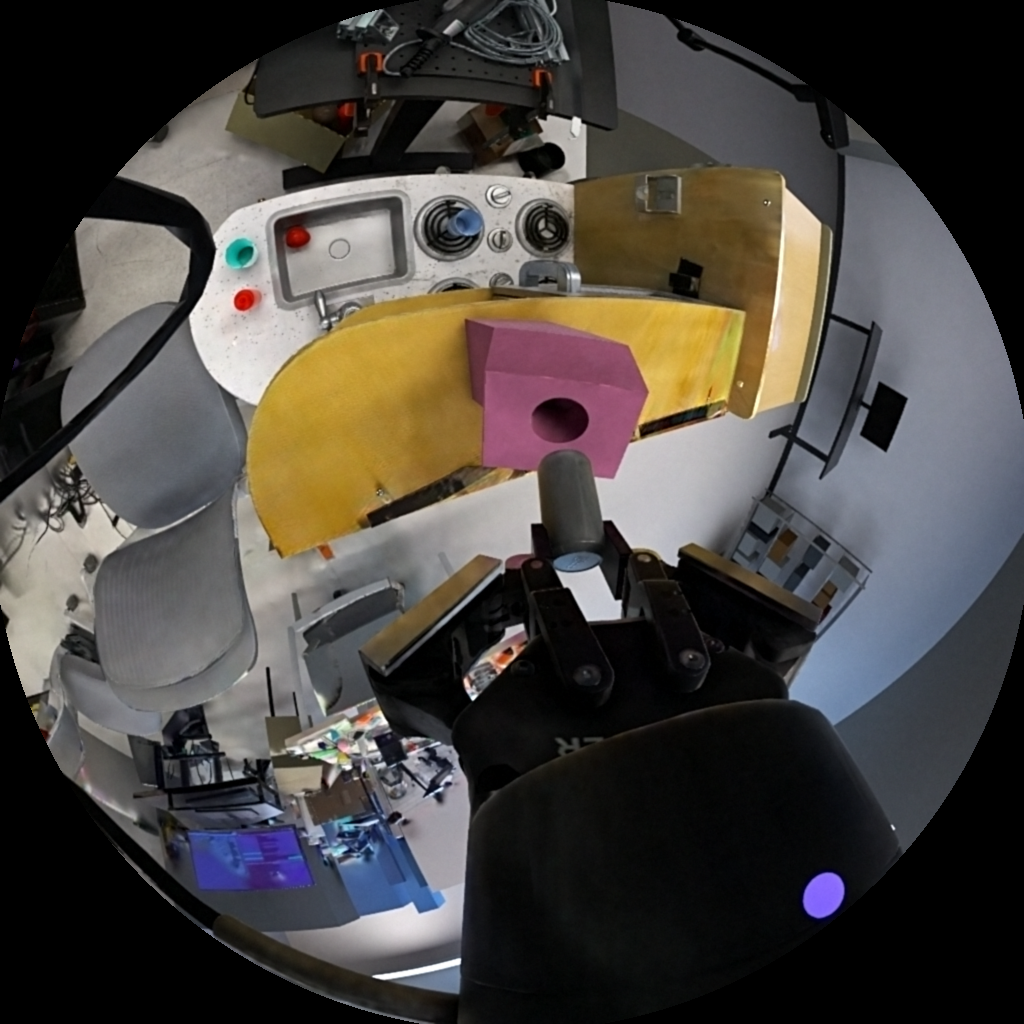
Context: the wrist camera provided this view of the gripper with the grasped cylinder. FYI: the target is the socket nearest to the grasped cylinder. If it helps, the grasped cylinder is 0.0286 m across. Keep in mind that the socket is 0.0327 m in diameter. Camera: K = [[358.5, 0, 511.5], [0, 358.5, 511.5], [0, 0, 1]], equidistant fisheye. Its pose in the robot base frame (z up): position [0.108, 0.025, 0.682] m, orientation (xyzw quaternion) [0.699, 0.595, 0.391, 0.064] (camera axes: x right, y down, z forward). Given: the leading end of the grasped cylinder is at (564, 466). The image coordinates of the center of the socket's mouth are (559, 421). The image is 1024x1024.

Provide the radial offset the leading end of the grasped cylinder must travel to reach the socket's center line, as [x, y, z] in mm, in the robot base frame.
[-7.5, -2.6, 0.7]

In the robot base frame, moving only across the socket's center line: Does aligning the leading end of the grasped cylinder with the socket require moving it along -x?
yes

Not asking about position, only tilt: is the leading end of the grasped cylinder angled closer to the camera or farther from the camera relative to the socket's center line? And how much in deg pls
6° closer

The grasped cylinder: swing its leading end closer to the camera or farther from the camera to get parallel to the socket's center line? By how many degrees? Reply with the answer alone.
6° farther

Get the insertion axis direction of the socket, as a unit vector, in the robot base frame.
[-0.25, 0.50, -0.83]

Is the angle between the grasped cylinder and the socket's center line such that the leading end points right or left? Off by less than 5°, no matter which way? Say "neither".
neither

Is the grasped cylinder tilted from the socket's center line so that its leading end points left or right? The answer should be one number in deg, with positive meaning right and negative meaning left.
-4

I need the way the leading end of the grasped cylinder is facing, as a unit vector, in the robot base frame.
[-0.34, 0.41, -0.85]

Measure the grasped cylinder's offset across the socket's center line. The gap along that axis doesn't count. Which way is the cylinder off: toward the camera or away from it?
Away from the camera, 7.9 mm.

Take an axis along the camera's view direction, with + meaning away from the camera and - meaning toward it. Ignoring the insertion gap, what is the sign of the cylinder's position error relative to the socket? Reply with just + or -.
+

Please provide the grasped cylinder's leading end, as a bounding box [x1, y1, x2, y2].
[537, 448, 590, 481]

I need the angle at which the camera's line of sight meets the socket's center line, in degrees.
39

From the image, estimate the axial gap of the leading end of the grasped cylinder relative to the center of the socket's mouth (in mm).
27.2

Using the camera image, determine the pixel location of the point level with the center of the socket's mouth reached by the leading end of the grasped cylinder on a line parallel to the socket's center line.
(561, 432)
